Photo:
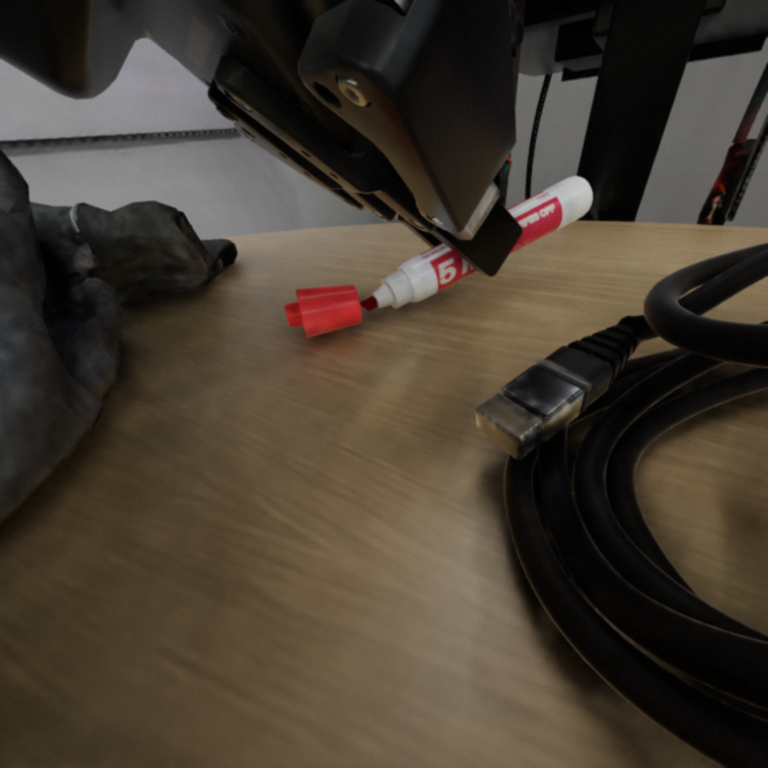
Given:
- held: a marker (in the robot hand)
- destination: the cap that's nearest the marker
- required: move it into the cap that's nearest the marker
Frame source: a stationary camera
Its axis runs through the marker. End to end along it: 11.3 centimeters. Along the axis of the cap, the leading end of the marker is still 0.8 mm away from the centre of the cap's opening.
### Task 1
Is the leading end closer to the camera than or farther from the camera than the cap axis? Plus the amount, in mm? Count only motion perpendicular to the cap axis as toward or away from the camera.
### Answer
Can't tell exactly from this view: somewhere between 9 mm closer and 2 mm farther. A closer look or another angle would help.

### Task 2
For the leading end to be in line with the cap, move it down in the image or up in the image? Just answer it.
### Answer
Up

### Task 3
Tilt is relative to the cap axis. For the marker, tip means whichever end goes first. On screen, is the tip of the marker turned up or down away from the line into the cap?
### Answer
down

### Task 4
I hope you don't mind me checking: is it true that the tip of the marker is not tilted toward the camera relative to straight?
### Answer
No

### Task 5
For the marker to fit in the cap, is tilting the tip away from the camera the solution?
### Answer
Yes
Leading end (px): (360, 306)
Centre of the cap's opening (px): (357, 304)
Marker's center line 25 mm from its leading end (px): (413, 279)
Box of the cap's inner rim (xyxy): [352, 286, 361, 321]
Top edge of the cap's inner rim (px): (353, 286)
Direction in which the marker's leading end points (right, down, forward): [-0.85, 0.49, -0.17]
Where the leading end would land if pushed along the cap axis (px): (359, 307)
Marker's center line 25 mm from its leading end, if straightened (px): (419, 295)
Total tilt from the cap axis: 16.0°
